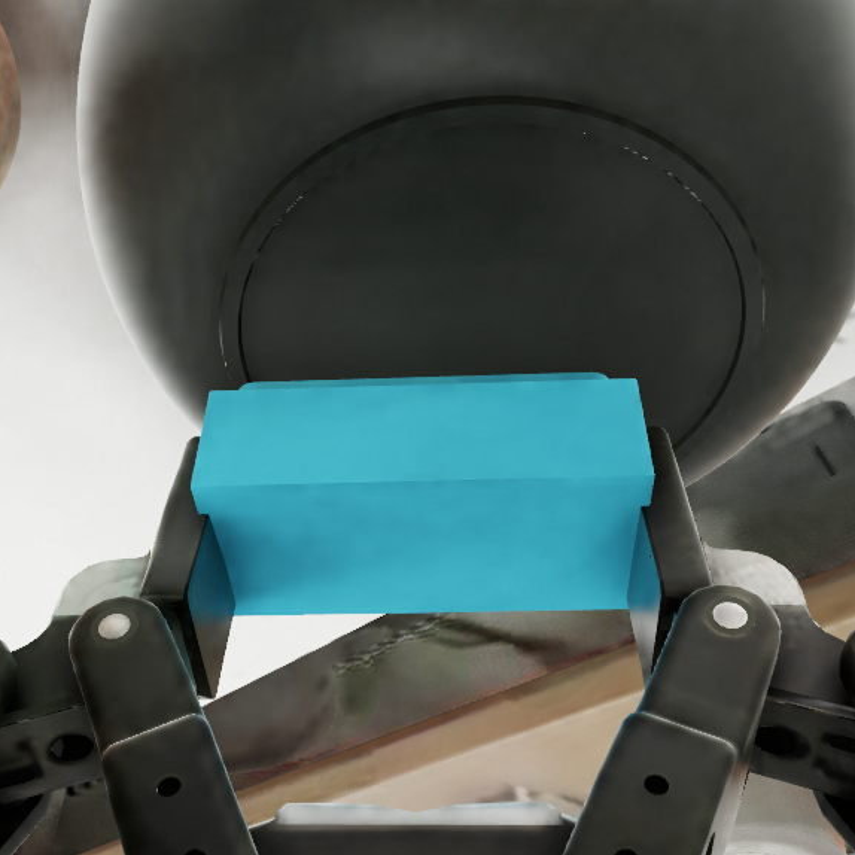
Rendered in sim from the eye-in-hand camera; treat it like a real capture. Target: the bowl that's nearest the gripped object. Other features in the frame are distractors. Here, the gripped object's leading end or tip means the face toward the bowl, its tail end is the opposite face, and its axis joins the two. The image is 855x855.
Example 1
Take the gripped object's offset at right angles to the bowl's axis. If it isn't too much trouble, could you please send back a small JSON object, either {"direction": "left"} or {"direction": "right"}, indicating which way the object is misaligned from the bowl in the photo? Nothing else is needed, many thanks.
{"direction": "left"}
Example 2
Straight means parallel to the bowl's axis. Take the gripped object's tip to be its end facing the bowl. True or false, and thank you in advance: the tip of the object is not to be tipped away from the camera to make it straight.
False
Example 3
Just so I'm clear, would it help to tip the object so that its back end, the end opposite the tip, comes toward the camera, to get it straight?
Yes
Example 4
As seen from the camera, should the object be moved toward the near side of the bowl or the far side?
far
